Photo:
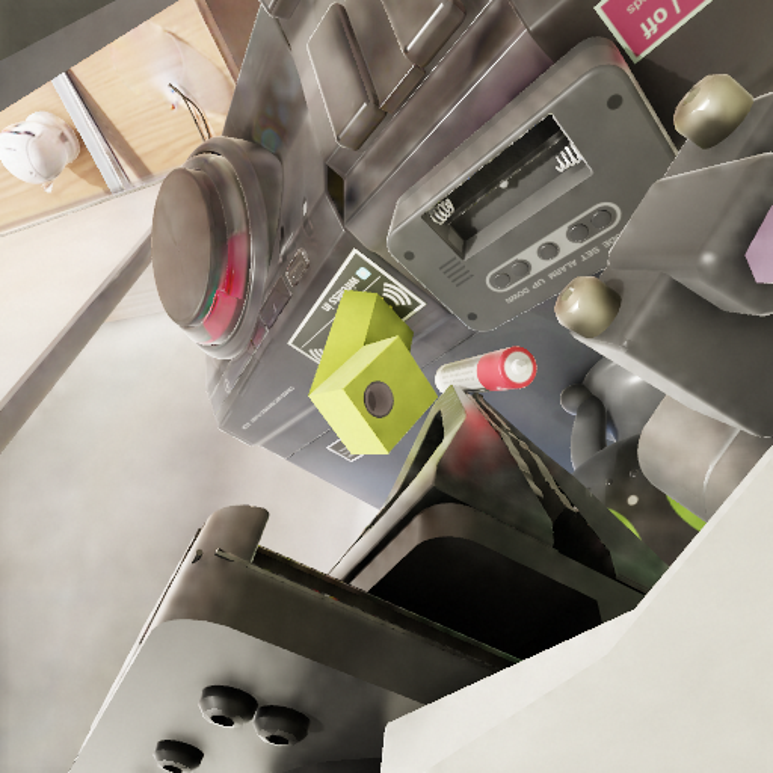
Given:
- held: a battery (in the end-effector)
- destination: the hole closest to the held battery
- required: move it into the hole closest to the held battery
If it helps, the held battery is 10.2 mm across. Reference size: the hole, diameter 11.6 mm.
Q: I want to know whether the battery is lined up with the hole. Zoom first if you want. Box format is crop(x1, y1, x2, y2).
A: crop(290, 270, 570, 550)
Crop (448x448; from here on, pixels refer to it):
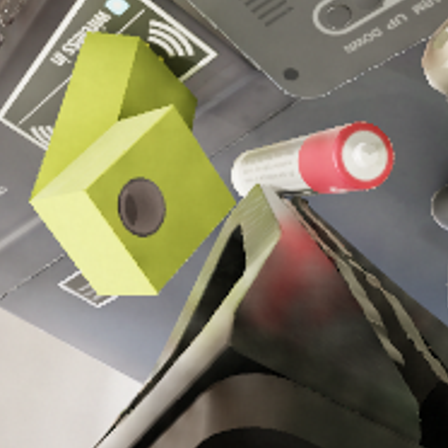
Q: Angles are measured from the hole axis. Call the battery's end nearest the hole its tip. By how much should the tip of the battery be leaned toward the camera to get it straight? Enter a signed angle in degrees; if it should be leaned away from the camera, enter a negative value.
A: 21.6°
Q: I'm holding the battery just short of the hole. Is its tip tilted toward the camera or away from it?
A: Away from the camera.
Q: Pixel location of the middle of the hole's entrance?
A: (142, 207)
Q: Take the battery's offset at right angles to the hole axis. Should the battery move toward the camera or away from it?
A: toward
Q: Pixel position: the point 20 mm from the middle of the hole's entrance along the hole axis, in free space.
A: (199, 198)
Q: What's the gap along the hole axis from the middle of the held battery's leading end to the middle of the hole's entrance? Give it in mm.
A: 27.5 mm
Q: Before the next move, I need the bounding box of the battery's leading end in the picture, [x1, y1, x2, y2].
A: [230, 150, 278, 201]
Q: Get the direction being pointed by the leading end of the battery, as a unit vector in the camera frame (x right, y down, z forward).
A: [-0.26, 0.06, 0.96]
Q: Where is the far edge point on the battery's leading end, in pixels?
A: (278, 172)
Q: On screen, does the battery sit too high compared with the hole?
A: Yes
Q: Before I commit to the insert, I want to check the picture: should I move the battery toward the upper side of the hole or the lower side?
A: Move it toward the lower side in the picture.
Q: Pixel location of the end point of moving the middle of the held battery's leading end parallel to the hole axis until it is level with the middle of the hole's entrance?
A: (171, 190)
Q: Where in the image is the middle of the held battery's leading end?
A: (254, 175)
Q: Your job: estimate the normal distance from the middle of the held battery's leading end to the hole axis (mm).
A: 9.3 mm
